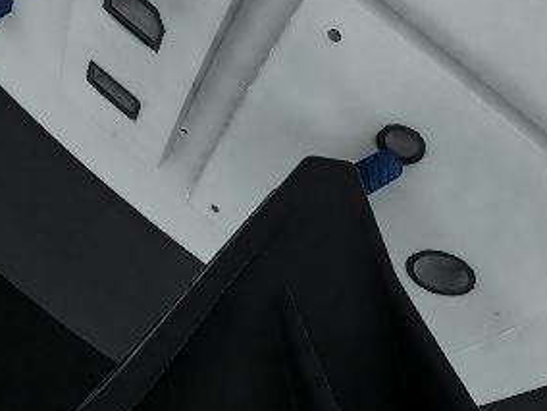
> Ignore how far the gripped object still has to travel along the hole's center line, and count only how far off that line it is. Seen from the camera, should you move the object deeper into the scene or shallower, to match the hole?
Shallower
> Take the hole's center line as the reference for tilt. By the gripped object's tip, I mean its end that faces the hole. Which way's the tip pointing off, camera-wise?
Away from the camera.
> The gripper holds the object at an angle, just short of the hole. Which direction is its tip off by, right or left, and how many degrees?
Right, 23 degrees
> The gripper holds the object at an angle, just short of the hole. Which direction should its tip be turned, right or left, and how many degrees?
Left, 23 degrees
